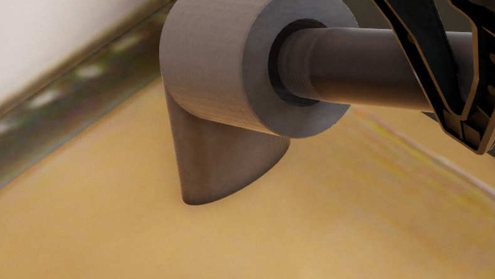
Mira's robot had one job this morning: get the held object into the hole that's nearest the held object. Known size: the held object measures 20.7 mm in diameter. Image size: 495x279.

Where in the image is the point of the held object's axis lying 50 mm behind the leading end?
(414, 70)

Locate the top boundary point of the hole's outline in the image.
(311, 18)

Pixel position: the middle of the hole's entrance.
(304, 62)

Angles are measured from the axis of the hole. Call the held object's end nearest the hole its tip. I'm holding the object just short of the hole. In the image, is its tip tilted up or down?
Down

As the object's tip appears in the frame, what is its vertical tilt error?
Tip tilted down

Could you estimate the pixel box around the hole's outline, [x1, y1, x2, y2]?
[267, 18, 340, 106]

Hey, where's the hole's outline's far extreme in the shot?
(339, 68)

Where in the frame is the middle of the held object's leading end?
(306, 63)

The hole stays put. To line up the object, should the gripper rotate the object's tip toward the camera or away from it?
Rotate the tip 2° toward the camera.

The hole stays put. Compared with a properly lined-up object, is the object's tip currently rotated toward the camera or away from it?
The tip is rotated 2° away from the camera.

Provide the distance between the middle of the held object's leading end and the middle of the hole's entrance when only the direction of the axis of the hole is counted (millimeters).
0.8 mm

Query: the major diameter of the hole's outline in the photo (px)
89 px

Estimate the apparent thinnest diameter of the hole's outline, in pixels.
71 px

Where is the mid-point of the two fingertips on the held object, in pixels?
(492, 109)

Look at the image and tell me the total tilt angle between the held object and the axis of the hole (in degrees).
4 deg
